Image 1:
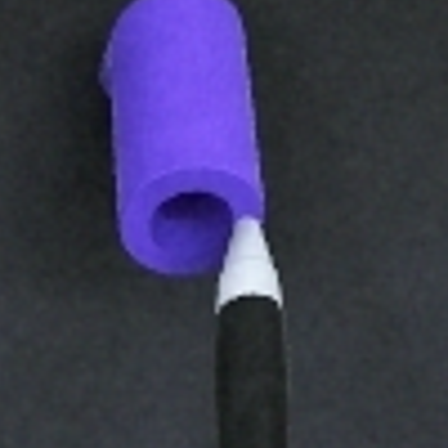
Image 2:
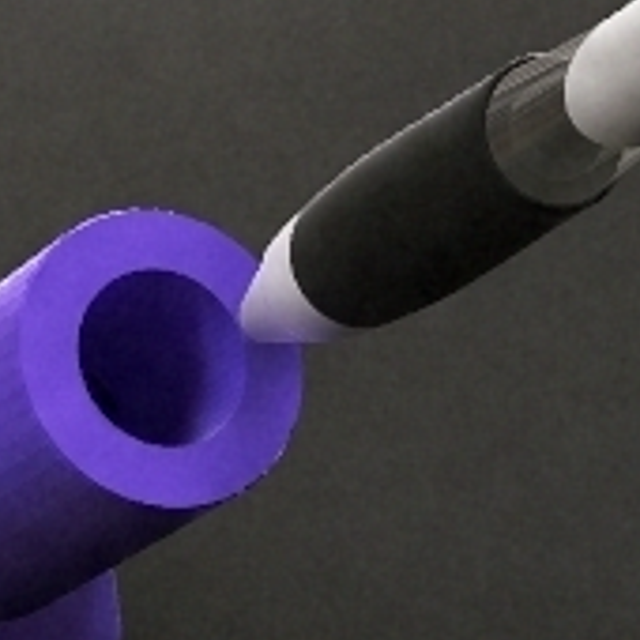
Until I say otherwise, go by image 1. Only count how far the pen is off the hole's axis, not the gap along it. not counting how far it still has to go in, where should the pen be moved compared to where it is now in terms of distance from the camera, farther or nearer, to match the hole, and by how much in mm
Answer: nearer, 2.0 mm

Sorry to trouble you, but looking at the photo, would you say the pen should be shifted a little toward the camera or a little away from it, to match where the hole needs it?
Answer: toward

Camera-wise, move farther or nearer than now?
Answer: Nearer

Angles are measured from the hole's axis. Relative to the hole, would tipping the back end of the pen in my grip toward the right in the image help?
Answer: Yes

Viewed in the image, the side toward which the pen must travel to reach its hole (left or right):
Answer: Left

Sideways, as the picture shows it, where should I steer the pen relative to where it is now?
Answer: Further left

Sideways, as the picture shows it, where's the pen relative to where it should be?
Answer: Too far right
